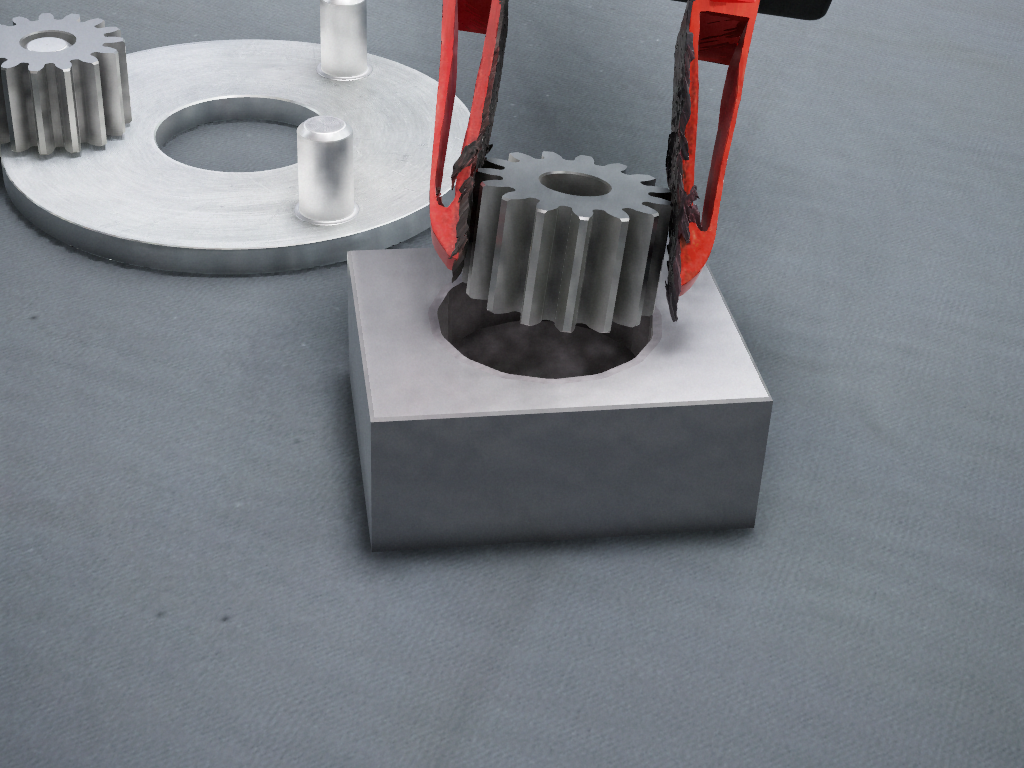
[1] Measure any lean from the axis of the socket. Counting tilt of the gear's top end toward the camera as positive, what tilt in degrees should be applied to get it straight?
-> 9°

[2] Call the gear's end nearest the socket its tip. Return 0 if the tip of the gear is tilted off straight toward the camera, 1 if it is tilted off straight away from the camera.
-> 0

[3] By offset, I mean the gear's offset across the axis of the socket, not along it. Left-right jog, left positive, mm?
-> 2.4 mm

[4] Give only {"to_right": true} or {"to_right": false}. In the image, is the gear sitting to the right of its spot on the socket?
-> {"to_right": true}

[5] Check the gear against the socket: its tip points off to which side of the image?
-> Left

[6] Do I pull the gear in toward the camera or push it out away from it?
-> Pull it in toward the camera, 3.3 mm.
